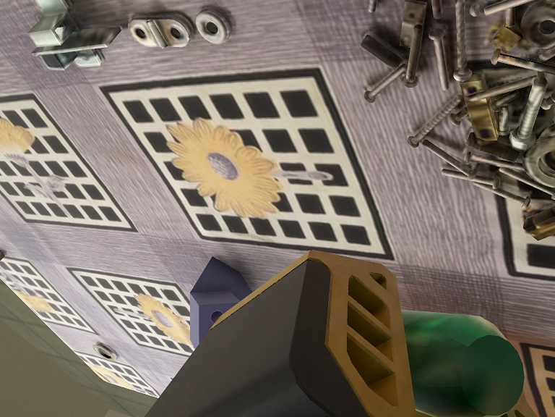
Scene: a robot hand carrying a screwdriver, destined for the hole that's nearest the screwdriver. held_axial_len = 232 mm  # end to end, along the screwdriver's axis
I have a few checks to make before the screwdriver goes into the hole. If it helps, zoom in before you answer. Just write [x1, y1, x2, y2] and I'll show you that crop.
[150, 270, 250, 370]
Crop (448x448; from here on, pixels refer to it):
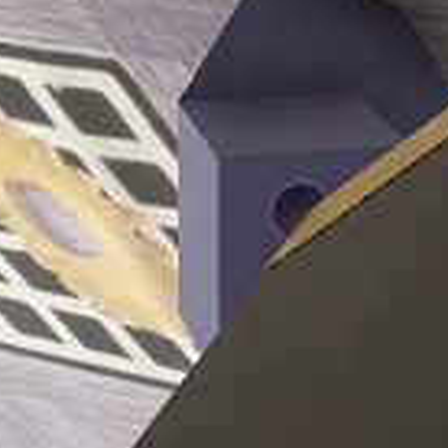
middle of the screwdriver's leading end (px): (318, 214)
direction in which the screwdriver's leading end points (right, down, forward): [-0.33, 0.13, 0.94]
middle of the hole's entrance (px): (300, 211)
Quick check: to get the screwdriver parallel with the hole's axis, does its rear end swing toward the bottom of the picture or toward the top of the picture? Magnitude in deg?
Hard to tell from this view: probably between 18° up and 31° down. I'd look again from closer, or from another side.
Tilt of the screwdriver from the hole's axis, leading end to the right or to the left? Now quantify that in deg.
Hard to tell from this view: somewhere between 19° left and 30° right. I'd look again from closer, or from another side.
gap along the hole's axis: 16.7 mm
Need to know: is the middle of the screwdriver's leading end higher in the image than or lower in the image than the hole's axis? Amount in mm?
3.9 mm higher
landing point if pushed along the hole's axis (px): (292, 182)
